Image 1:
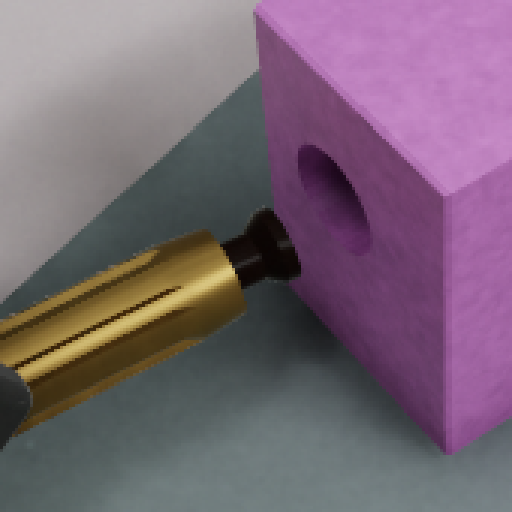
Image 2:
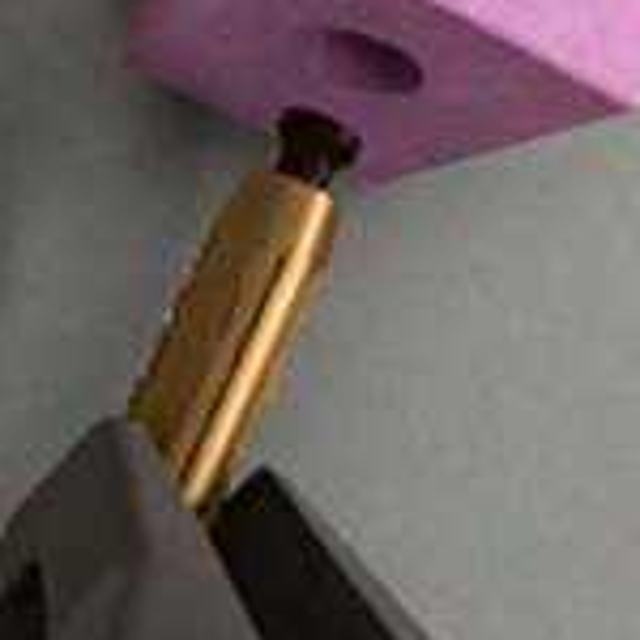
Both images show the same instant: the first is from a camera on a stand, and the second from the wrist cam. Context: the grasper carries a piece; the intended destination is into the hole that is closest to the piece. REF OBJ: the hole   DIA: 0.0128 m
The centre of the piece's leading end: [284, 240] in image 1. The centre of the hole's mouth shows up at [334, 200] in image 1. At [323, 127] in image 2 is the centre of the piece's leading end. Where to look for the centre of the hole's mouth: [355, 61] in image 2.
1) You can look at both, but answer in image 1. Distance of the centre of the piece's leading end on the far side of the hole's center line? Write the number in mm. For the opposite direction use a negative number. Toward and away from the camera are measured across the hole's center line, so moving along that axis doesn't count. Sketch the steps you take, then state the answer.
Image 1: leading end at [284, 240], hole at [334, 200]
Image 2: leading end at [323, 127], hole at [355, 61]
Let g be the gap along the axis, d the offset away from image 1's camera, and s the offset downward in image 1
s ≈ 1.1 mm
In image 1 it looks 6.3 mm out along the axis: 0.94 g + 0.35 d = 6.3
In image 2 it looks -1.0 mm across the axis (right is positive): -0.87 d + 0.49 s = -1.0
Solving: g = 6.0 mm, d = 1.8 mm
=> 1.8

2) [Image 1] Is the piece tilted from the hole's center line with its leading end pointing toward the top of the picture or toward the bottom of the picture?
down

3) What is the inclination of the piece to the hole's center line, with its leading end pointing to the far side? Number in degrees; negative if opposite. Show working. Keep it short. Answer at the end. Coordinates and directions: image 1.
Leading end at [284, 240]
20 mm back along its center line: [106, 329]
If it were straight, that would be at [115, 339]
The difference has a component of 4.7 px to the far side
At about 2.38 px/mm, that's 4.7 / 2.38 = 2.0 mm
Its back end leans asin(2.0 / 20) = 6° that way, so its leading end points to the near side
=> -6

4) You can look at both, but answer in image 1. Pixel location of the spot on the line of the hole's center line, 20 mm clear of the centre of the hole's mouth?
[167, 296]

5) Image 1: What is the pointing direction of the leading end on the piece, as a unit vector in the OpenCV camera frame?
[0.86, -0.44, 0.27]

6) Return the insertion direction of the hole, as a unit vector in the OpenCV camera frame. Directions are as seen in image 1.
[0.80, -0.48, 0.36]

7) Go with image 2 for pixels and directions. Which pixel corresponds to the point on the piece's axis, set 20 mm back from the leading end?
[230, 330]

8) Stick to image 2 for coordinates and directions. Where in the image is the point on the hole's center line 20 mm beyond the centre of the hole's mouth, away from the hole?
[290, 272]

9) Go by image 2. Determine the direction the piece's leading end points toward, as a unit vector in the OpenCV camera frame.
[0.42, -0.86, 0.29]

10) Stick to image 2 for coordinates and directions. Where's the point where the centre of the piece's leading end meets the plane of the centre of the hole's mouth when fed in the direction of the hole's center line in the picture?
[341, 65]

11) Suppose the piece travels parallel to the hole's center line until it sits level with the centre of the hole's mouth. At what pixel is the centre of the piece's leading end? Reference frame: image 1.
[334, 212]

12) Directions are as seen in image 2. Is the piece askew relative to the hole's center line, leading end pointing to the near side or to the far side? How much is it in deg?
0°

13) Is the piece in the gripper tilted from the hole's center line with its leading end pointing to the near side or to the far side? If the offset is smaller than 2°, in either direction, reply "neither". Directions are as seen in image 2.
neither

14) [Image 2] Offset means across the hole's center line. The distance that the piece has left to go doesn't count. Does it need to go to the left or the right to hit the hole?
right

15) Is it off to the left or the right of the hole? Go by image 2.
left
